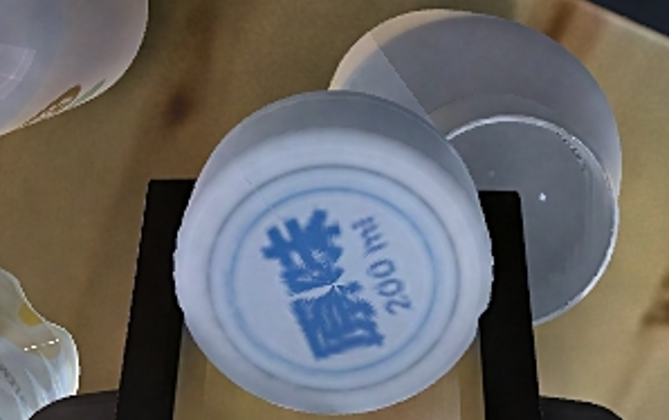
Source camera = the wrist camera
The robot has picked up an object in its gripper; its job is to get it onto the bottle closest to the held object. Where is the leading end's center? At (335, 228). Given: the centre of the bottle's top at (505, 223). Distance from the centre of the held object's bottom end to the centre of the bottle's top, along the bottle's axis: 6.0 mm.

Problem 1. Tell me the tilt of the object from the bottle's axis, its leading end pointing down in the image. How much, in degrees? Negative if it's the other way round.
-9
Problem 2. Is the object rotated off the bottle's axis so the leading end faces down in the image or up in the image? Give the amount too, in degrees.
up, 9°
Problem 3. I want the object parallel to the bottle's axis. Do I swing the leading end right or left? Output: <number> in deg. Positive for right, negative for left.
0
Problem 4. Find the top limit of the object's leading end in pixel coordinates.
(334, 88)
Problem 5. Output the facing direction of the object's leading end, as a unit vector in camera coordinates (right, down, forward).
[-0.01, -0.35, 0.94]
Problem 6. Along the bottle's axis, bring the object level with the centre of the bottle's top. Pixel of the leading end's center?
(336, 218)
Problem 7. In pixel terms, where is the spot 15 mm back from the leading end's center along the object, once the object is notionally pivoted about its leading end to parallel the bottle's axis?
(334, 259)
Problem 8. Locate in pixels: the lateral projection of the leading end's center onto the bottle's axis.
(513, 234)
